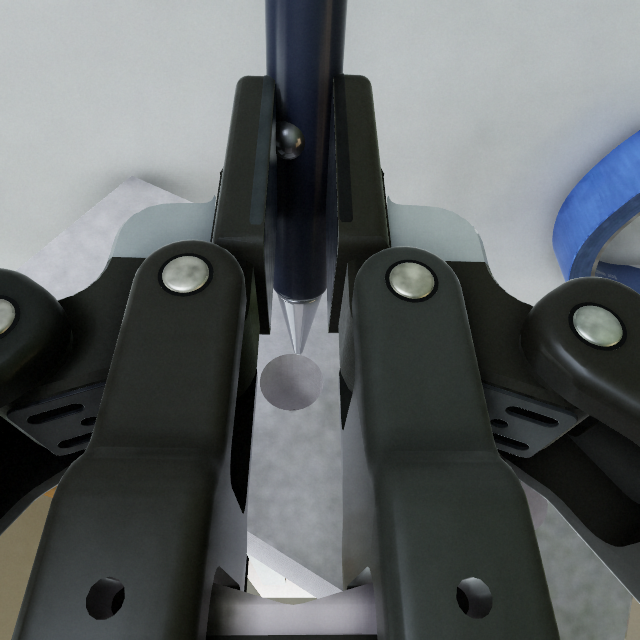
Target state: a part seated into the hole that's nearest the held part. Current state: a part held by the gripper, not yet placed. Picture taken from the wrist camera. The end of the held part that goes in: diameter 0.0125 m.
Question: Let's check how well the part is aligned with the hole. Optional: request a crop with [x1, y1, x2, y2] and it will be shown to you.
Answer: [50, 190, 430, 570]
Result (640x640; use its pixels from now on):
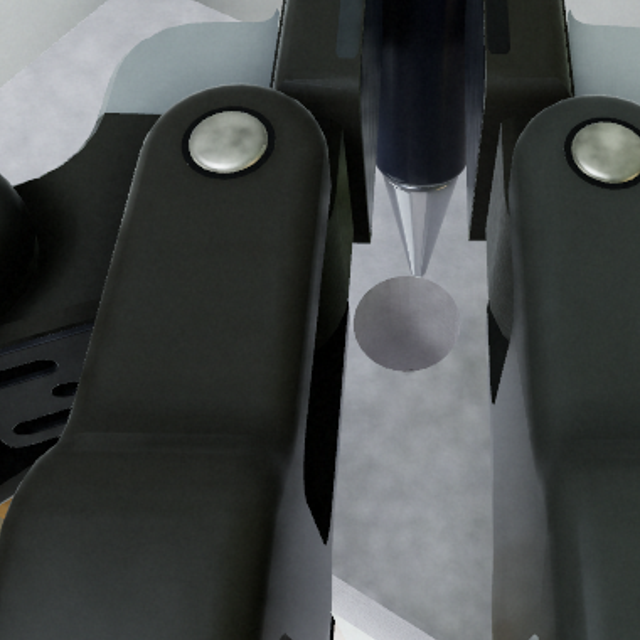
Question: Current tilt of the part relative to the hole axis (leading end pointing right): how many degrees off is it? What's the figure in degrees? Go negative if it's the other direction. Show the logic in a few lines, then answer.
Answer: Leading end at (418, 273)
30 mm back along its center line: (422, 93)
If it were straight, that would be at (417, 139)
The difference has a component of 5.6 px right
At about 8.48 px/mm, that's 5.6 / 8.48 = 0.7 mm
Its back end leans asin(0.7 / 30) = 1° that way, so its leading end points left
Final answer: -1
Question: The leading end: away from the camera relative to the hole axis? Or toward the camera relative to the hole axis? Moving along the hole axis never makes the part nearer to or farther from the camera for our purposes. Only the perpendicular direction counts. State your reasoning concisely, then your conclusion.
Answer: Leading end at (418, 273), hole at (407, 322)
Gap along the axis ≈ 23.0 mm
Pushed straight in, it lands at (418, 344)
Its miss has a component of 22.7 px toward the camera
Scale that way ≈ 5.33 px/mm
Offset = 22.7 / 5.33 = 4.3 mm
Final answer: toward
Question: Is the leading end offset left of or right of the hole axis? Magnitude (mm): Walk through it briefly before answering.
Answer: Leading end at (418, 273), hole at (407, 322)
Gap along the axis ≈ 23.0 mm
Pushed straight in, it lands at (418, 344)
Its miss has a component of 11.0 px right
Scale that way ≈ 5.92 px/mm
Offset = 11.0 / 5.92 = 1.9 mm
Final answer: right, 1.9 mm
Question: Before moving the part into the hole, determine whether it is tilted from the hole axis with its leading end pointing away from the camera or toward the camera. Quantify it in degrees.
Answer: toward, 16°
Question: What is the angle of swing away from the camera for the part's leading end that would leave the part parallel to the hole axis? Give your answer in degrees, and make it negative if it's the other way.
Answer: 16
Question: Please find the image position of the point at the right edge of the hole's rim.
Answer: (460, 320)
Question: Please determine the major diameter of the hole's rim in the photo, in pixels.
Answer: 107 px
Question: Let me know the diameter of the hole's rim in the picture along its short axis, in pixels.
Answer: 95 px
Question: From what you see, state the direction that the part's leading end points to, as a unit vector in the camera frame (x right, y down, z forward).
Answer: [-0.04, 0.77, 0.63]
